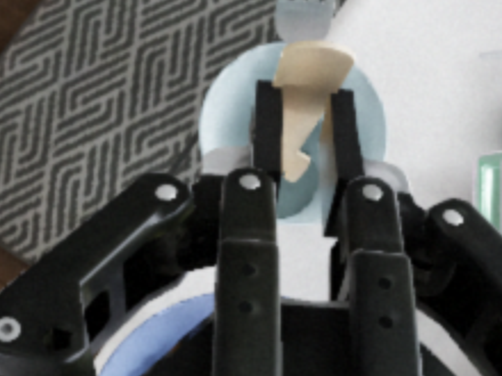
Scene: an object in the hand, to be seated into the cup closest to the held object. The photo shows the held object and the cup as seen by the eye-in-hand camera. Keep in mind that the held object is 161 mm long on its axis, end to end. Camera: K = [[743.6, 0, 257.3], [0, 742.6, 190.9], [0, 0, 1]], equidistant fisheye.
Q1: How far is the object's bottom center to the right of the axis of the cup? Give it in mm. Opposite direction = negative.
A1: -14.5
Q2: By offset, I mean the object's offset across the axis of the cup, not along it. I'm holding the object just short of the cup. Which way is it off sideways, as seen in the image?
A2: Left.
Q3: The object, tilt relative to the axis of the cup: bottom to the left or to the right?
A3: Left
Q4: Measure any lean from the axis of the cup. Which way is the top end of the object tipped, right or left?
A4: It's tipped right.
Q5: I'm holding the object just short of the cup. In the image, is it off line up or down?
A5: down
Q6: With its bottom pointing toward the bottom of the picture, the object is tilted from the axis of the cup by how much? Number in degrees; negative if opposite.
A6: 0
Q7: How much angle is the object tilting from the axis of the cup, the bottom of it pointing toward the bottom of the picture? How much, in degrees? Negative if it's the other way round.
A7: 0
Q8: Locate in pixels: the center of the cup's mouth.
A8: (295, 130)
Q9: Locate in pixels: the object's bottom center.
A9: (265, 177)
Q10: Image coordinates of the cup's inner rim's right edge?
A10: (385, 131)
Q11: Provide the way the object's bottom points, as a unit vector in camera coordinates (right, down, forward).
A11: [-0.07, 0.17, 0.98]
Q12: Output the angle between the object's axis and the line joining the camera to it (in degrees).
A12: 12
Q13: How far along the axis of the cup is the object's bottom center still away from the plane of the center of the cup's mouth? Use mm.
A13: Hard to tell when looking along the axis: probably 6 to 41 mm. A look from the side would help.
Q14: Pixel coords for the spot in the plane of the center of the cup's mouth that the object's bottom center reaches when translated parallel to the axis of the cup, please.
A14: (263, 182)
